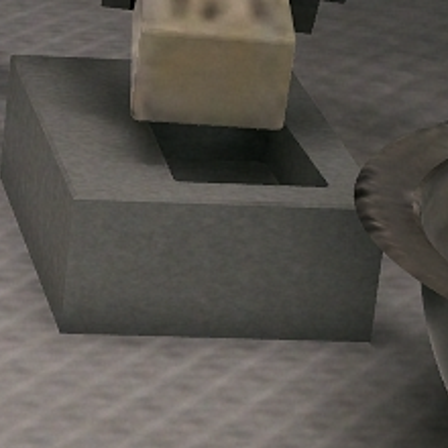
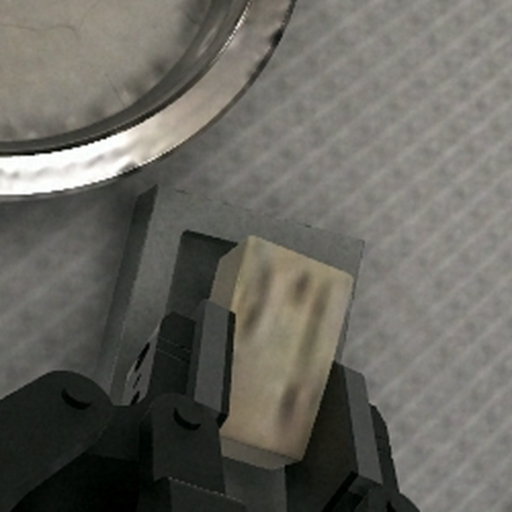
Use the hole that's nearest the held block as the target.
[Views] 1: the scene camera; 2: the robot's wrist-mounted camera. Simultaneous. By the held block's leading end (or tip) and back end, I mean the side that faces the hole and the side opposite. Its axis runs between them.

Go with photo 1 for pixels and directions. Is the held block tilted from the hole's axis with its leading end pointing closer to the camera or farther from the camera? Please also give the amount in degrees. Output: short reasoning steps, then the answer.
If it were straight, the held block would be seen about 73° from end-on
It's seen about 60° from end-on
Its back end leans 73 - 60 = 13° closer to the camera, so its leading end points farther from the camera
=> 13° farther

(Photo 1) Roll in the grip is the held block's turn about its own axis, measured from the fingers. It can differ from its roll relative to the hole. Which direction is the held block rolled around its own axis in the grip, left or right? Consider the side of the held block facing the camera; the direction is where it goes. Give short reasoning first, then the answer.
Across its leading end, its midline runs from [127, 56] to [274, 67]
Square in the fingers, that would run from [127, 53] to [275, 70]
So it's rolled about 6° right
=> right

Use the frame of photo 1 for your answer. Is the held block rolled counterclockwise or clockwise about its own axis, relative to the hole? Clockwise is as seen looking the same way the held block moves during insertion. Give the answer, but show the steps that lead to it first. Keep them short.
Across its leading end, its midline runs from [127, 56] to [274, 67]
Matched to the hole, that would run from [128, 61] to [273, 62]
So it's rolled about 7° clockwise
=> clockwise

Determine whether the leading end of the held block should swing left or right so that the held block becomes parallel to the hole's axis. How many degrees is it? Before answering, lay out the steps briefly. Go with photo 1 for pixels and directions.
Leading end at [201, 62]
10 mm back along its center line: [207, 11]
If it were straight, that would be at [207, 6]
The difference has a component of 1.0 px right
At about 5.85 px/mm, that's 1.0 / 5.85 = 0.2 mm
Its back end leans asin(0.2 / 10) = 1° that way, so its leading end points left
=> 1° right

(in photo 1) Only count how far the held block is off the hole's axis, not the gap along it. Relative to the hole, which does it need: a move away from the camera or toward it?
toward

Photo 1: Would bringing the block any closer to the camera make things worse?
No

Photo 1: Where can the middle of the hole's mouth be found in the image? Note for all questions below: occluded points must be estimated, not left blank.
[227, 142]

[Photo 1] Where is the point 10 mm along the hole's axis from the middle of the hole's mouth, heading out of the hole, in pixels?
[234, 87]

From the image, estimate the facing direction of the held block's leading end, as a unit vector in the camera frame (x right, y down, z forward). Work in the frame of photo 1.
[-0.09, 0.82, 0.57]

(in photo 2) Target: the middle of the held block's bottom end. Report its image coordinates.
[248, 362]

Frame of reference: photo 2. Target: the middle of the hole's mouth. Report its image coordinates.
[217, 333]

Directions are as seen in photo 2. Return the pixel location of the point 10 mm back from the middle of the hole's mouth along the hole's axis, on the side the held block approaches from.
[229, 333]

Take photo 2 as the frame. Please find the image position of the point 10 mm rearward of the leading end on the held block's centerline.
[266, 354]

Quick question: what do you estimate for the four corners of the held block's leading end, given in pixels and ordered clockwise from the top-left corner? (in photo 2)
[220, 256], [320, 294], [278, 474], [167, 439]

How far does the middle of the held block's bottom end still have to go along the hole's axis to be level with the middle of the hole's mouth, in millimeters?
12.5 mm

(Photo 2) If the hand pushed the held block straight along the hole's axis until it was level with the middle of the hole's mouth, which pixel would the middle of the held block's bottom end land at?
[232, 361]

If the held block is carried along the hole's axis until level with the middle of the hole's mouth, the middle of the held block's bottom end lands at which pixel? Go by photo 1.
[193, 130]

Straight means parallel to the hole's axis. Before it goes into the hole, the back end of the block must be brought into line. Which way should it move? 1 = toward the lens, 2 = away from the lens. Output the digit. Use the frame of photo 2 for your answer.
1

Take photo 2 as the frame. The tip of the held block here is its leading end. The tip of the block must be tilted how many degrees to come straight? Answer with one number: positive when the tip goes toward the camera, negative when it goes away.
-4°
